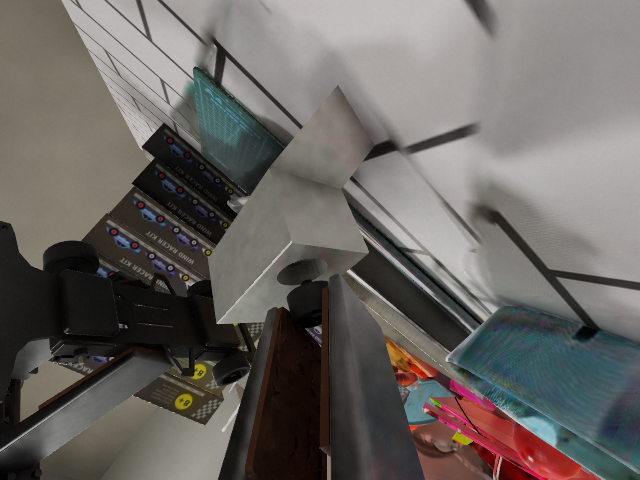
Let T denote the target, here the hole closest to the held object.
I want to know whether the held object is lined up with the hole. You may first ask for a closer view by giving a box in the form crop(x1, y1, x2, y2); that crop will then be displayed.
crop(240, 230, 340, 330)
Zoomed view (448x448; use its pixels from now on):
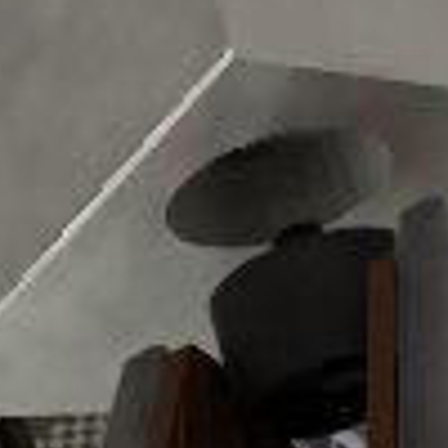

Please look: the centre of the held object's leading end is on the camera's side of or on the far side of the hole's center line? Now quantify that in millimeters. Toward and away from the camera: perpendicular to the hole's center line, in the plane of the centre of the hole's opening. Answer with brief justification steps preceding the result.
Leading end at (298, 235), hole at (280, 191)
Gap along the axis ≈ 2.7 mm
Pushed straight in, it lands at (288, 204)
Its miss has a component of 15.1 px away from the camera
Scale that way ≈ 5.73 px/mm
Offset = 15.1 / 5.73 = 2.6 mm
Answer: 2.6 mm to the far side
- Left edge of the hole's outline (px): (167, 226)
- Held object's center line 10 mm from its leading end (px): (335, 355)
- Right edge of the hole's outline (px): (391, 156)
